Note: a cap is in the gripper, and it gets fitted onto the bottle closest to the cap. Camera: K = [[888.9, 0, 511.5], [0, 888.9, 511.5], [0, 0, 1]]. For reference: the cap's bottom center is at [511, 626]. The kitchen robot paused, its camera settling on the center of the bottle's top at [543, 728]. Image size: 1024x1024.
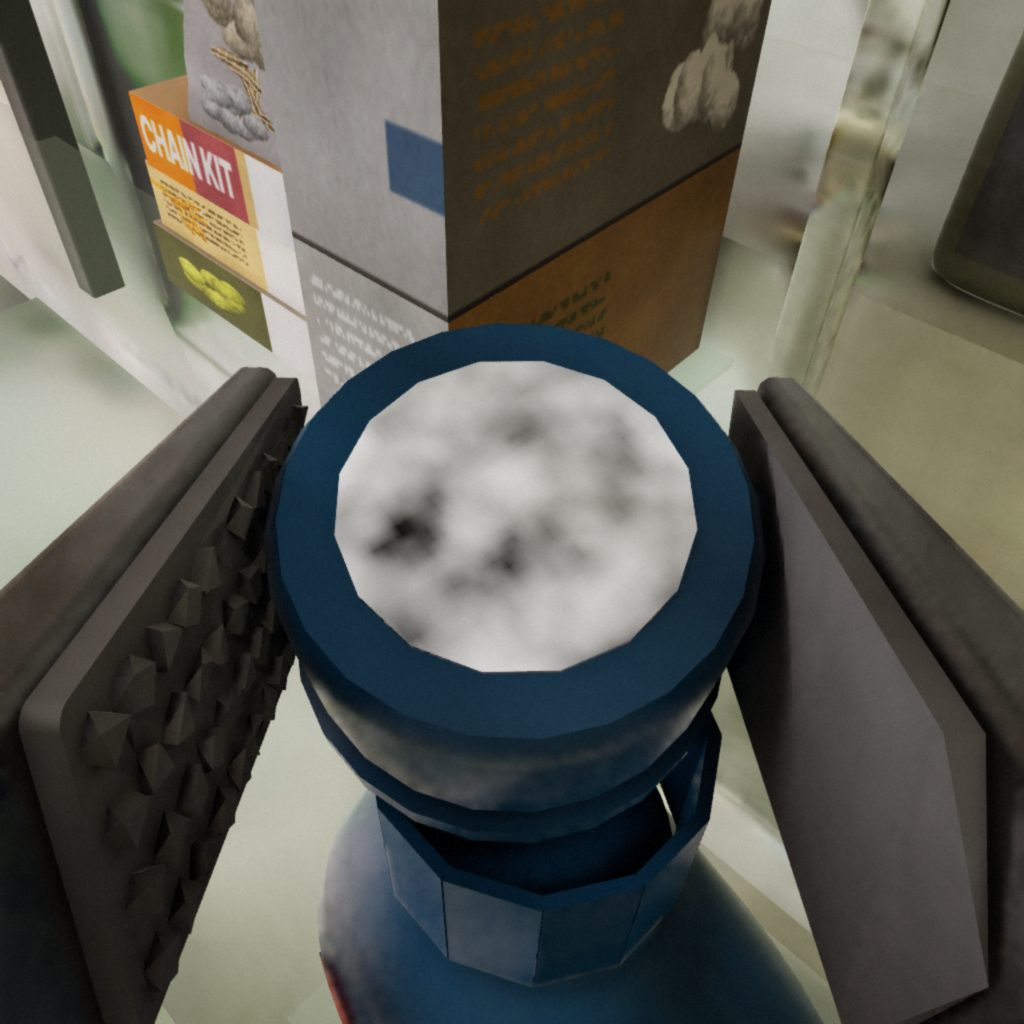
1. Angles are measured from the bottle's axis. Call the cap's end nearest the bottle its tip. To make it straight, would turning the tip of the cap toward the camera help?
Yes

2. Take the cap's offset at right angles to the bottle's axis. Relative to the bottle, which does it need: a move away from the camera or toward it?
toward

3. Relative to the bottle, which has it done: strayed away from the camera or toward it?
away
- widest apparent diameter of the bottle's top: 353 px
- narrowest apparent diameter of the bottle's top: 314 px
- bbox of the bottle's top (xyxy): [368, 592, 720, 906]
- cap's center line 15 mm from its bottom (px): [513, 560]
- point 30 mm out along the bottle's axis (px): [562, 526]
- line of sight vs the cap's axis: 22°
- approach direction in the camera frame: [-0.02, 0.70, 0.71]
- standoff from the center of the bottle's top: 7.5 mm
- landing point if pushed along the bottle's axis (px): [509, 668]
